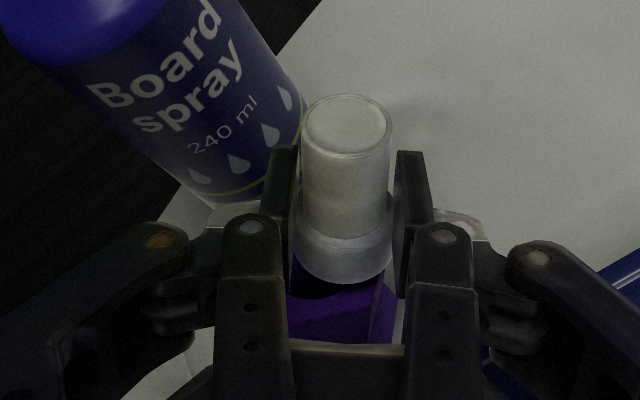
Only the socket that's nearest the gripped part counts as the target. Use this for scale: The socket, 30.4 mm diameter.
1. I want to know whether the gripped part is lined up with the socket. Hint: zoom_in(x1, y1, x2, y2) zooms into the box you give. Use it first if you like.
zoom_in(220, 110, 490, 380)
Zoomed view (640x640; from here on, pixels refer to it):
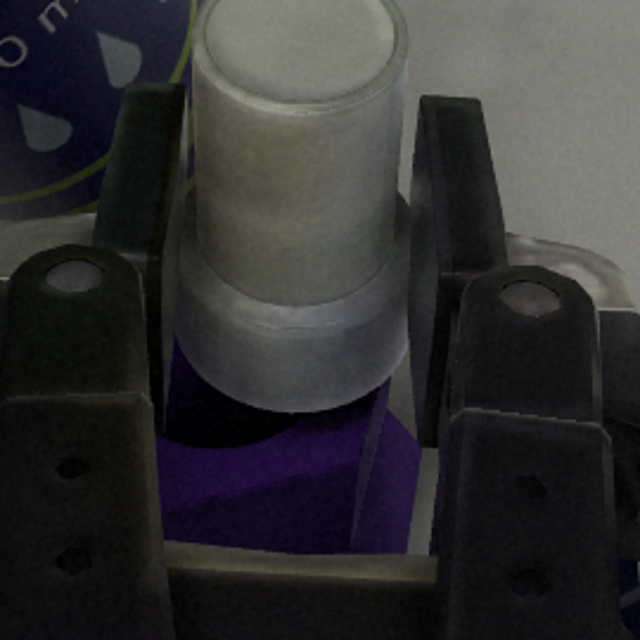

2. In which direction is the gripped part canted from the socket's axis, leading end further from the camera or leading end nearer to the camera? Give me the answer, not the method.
nearer

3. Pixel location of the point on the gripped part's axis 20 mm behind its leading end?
(296, 206)

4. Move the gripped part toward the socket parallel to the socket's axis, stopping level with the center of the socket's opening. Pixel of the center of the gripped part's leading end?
(292, 339)

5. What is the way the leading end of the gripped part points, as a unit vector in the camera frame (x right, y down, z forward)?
[0.01, 0.63, 0.77]

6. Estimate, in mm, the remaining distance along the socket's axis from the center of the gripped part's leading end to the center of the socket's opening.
6.3 mm

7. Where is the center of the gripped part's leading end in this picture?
(293, 312)

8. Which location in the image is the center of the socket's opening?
(216, 338)

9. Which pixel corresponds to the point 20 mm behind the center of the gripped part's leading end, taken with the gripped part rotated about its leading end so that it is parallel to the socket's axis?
(295, 217)

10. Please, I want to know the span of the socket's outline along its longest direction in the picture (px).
246

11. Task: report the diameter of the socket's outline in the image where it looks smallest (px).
210

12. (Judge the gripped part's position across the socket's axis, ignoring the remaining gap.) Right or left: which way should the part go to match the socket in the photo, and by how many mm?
Left, 9.3 mm

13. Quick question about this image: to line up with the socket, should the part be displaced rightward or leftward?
It should be displaced leftward.

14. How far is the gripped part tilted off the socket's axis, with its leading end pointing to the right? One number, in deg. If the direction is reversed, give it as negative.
0

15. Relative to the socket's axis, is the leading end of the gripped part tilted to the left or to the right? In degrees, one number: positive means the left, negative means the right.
0
